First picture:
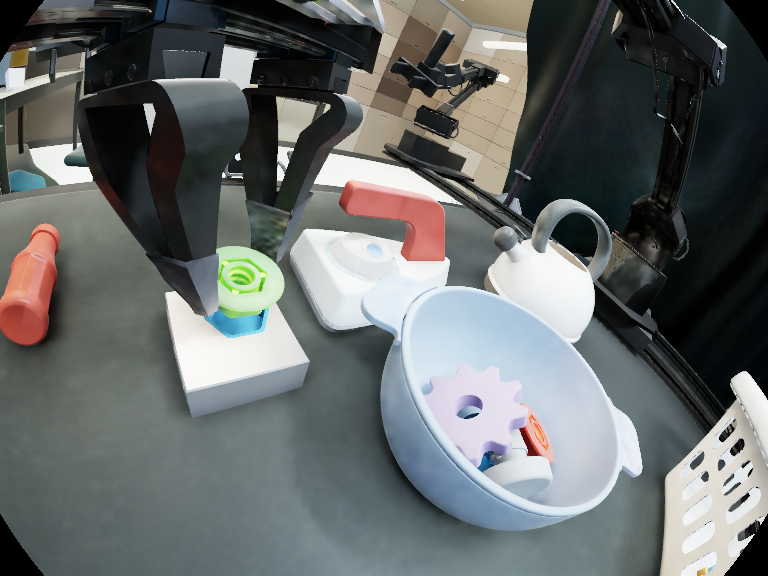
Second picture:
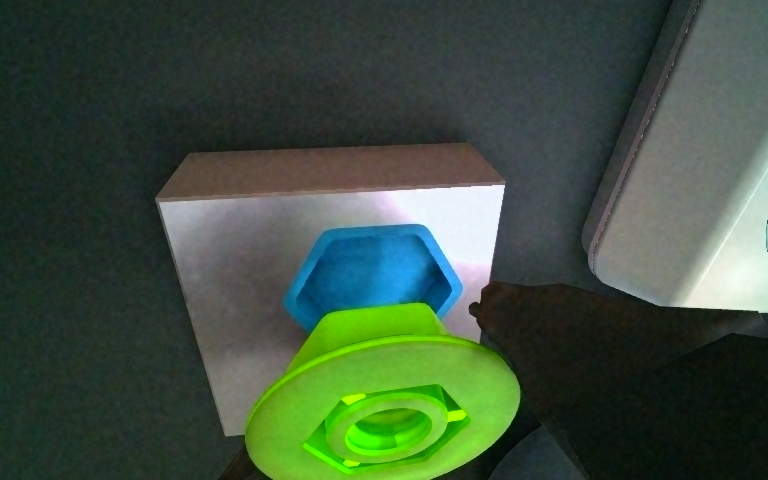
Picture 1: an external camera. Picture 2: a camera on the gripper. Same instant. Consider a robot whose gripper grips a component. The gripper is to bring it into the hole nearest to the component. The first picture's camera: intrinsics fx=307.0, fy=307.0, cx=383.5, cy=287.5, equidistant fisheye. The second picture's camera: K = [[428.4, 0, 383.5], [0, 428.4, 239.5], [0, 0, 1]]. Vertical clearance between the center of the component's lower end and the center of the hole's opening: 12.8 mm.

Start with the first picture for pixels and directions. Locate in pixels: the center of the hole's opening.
[237, 312]
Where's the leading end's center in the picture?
[237, 294]
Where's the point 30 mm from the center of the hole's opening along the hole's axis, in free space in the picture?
[242, 258]
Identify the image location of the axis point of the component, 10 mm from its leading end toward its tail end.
[240, 278]
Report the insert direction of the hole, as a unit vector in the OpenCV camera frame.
[-0.36, 0.77, 0.53]
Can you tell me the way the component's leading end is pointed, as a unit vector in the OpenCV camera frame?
[-0.46, 0.69, 0.56]
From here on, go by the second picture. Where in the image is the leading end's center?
[375, 359]
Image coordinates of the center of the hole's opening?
[375, 296]
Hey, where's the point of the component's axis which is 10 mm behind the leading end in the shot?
[386, 419]
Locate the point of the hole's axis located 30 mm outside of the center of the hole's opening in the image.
[404, 454]
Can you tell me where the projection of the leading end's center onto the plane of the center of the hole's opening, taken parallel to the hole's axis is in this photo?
[367, 306]
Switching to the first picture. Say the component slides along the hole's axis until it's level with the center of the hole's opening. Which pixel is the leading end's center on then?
[235, 316]
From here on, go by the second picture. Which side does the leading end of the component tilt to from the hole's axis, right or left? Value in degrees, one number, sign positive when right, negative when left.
-1
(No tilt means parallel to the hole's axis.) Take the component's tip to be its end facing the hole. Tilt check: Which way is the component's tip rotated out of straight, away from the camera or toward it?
The tip is rotated 7° toward the camera.
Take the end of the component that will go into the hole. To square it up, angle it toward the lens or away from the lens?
Away from the lens
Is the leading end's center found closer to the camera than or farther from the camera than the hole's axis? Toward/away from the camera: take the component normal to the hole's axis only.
farther
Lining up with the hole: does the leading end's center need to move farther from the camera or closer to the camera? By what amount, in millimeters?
1.9 mm closer
